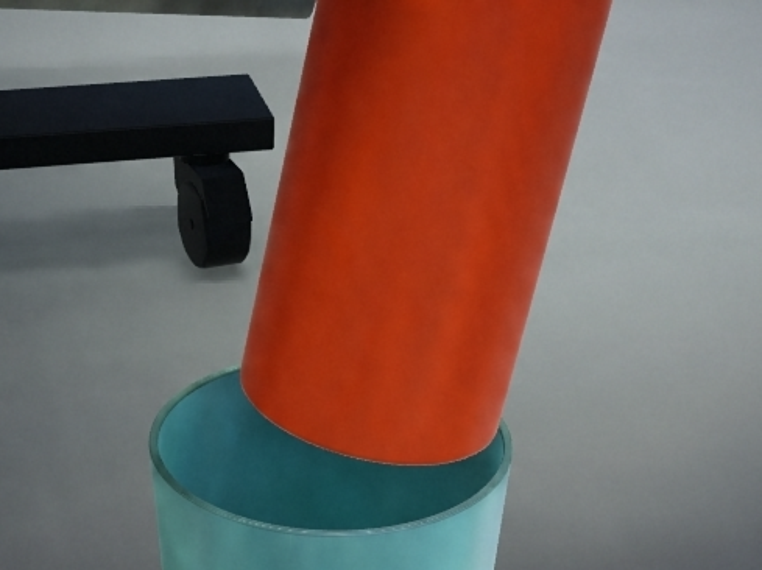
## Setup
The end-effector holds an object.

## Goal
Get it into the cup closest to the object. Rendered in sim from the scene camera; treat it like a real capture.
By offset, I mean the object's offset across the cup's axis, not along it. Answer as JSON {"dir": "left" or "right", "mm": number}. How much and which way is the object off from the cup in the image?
{"dir": "right", "mm": 4.6}
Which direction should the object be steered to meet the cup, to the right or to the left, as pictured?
It should be steered to the left.
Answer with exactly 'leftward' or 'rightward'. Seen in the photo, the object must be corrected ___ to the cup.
leftward
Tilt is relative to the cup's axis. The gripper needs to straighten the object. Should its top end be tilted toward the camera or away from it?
toward
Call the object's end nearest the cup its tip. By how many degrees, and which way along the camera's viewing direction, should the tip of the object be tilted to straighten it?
3° away from the camera
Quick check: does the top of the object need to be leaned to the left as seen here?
Yes.
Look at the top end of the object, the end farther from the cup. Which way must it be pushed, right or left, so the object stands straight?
Left
